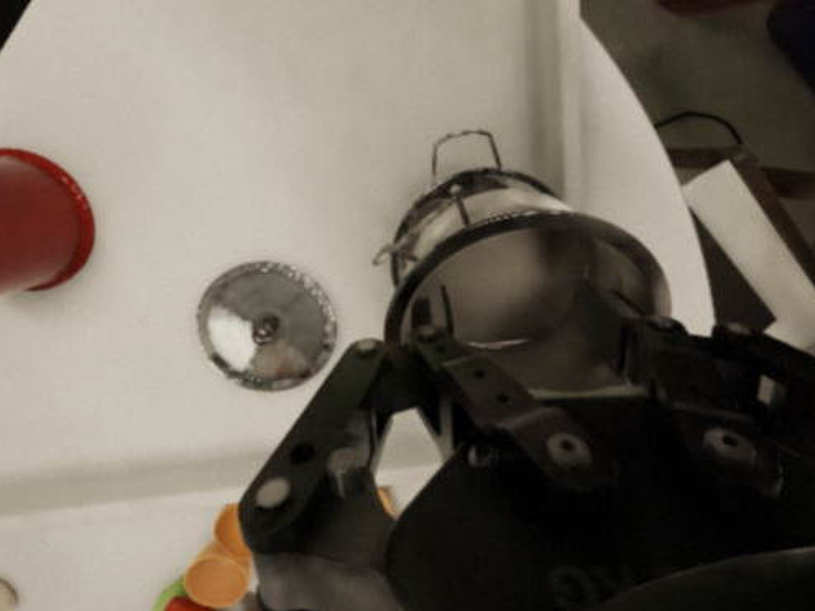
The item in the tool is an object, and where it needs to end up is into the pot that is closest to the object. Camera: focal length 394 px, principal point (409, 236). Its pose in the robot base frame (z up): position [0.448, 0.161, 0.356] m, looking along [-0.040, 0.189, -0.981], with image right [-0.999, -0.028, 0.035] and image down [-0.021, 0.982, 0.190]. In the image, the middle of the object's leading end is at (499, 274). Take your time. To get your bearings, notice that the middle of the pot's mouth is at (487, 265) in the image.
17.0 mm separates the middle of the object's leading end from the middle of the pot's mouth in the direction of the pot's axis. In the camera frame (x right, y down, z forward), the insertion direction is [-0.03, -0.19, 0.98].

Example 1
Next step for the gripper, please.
Tilt the object's tail end 16 degrees up in the image, pivoting on its leading end. Move the object 1.6 mm left. Then push it straight in.
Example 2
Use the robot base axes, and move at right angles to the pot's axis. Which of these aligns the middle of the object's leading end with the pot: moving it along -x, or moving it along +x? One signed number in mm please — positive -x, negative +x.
-1.6
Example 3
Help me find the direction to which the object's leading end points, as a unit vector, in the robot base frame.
[-0.03, -0.27, -0.96]
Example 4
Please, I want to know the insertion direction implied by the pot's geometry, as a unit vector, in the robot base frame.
[0.00, 0.00, -1.00]
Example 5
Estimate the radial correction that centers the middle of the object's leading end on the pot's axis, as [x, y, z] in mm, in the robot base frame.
[1.6, 0.4, 0.0]
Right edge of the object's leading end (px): (589, 275)
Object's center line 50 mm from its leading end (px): (528, 352)
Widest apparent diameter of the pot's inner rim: 180 px
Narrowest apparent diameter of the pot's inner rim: 171 px
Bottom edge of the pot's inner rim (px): (484, 349)
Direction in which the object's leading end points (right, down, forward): [0.00, -0.45, 0.89]
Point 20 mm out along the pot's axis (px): (497, 277)
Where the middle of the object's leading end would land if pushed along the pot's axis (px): (490, 264)
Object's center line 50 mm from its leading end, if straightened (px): (538, 317)
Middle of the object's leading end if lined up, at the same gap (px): (495, 275)
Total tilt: 16 degrees
